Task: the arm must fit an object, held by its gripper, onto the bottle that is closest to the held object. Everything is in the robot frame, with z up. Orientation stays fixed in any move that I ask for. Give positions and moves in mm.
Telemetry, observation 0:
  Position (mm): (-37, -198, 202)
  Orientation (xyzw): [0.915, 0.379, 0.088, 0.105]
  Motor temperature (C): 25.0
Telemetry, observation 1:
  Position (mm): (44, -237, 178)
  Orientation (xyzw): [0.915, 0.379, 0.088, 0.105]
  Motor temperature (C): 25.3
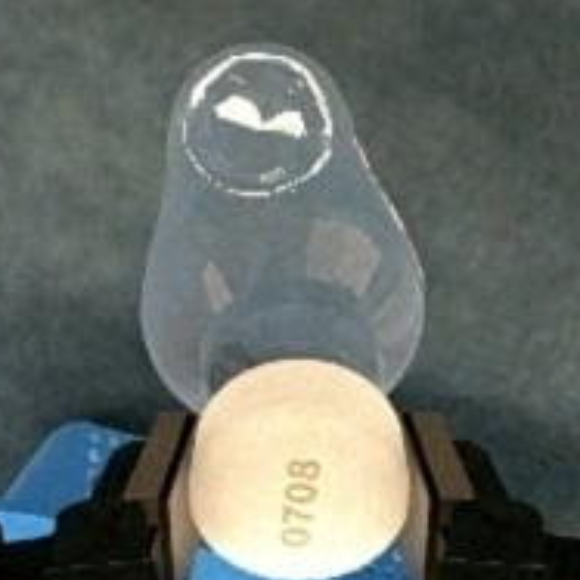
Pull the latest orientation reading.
[0.915, 0.379, 0.088, 0.105]
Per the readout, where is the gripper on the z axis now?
178 mm
